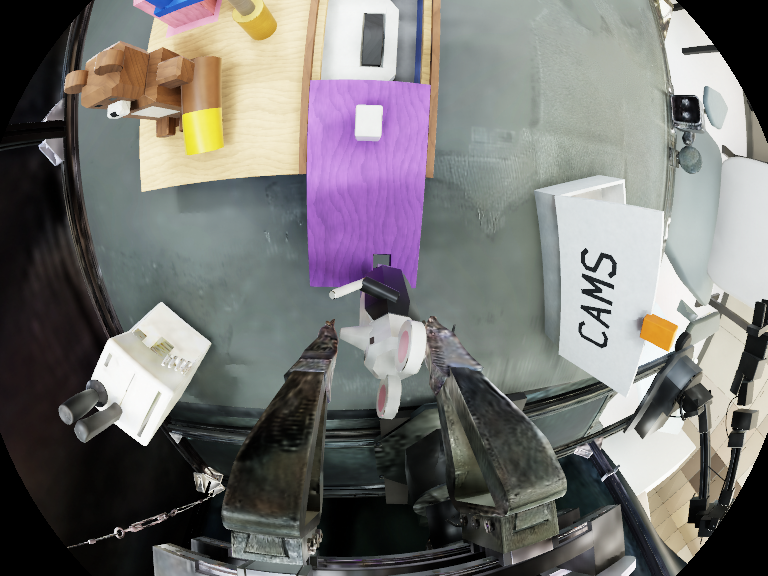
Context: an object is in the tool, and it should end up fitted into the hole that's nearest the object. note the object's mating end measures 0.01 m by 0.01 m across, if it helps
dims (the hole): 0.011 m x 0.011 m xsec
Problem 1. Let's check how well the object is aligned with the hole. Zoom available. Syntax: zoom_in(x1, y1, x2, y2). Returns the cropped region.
zoom_in(330, 220, 430, 320)
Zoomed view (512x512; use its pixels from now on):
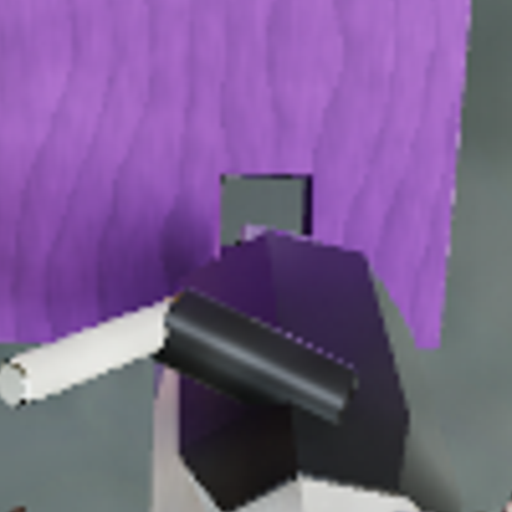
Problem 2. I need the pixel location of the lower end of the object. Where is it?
(270, 255)
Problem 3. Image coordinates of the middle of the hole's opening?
(264, 219)
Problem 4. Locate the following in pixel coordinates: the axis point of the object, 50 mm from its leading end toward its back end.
(300, 478)
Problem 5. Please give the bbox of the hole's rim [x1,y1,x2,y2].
[217, 175, 312, 263]
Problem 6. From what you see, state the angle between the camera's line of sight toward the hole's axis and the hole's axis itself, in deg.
19°
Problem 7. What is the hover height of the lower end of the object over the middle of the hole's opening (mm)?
9.2 mm
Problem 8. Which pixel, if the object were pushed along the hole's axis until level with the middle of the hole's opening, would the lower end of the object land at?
(266, 230)
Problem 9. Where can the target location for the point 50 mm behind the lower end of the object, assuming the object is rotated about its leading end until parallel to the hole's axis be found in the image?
(304, 447)
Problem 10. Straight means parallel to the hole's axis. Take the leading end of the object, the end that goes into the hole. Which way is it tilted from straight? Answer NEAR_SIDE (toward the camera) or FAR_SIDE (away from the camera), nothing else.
NEAR_SIDE
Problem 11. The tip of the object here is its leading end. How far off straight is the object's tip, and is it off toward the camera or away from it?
4°, toward the camera
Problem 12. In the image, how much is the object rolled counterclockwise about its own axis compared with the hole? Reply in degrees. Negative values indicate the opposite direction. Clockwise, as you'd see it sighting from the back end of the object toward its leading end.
-12
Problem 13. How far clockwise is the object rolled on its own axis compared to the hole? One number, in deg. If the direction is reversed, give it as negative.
12
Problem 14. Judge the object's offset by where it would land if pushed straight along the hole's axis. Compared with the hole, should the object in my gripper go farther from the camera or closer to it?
It should go closer to the camera.
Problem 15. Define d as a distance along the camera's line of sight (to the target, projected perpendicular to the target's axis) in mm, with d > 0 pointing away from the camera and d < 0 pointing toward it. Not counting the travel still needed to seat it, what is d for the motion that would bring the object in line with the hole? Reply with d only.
-1.5
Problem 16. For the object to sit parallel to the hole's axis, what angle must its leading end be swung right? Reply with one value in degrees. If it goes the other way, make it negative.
-1
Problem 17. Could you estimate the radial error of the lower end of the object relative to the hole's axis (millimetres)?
1.5 mm
